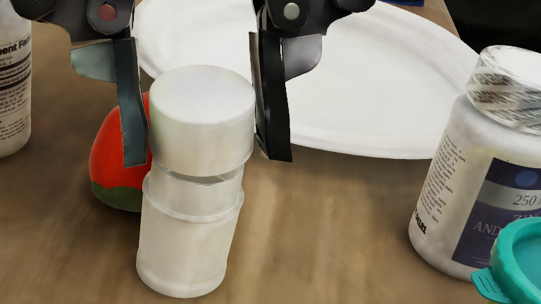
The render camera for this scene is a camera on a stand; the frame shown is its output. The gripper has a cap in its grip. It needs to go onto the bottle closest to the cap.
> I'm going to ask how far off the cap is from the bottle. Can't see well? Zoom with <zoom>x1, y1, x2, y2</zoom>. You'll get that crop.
<zoom>130, 50, 290, 210</zoom>
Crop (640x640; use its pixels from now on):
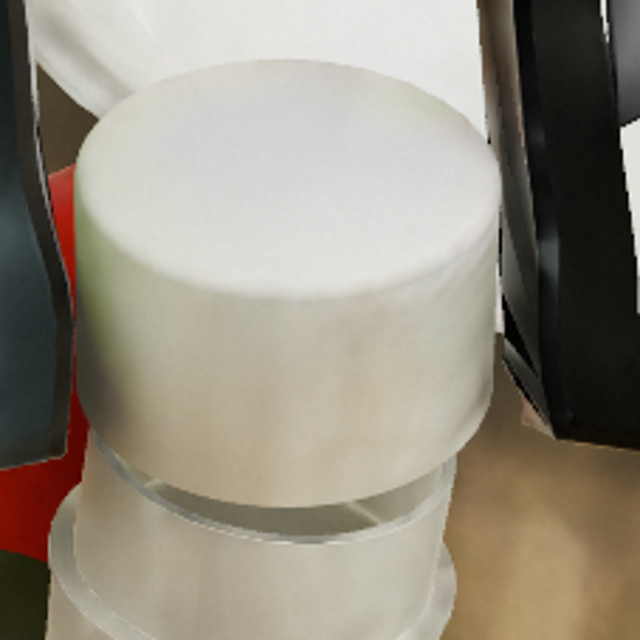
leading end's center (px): (285,374)
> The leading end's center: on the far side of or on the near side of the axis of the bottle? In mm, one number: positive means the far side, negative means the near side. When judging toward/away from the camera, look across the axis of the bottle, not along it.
+0.4
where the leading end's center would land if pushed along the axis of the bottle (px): (277,430)
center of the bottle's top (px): (275,432)
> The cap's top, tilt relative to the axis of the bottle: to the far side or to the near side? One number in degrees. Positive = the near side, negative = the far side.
+6
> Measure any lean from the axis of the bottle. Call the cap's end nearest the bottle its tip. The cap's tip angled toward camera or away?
away
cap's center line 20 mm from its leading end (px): (288,160)
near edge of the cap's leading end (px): (268,508)
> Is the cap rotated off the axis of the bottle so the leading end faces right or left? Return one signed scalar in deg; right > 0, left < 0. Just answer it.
+6
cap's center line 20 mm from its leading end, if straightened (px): (320,149)
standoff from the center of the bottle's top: 5.3 mm
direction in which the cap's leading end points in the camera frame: [-0.07, 0.79, 0.61]
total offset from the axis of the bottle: 0.4 mm
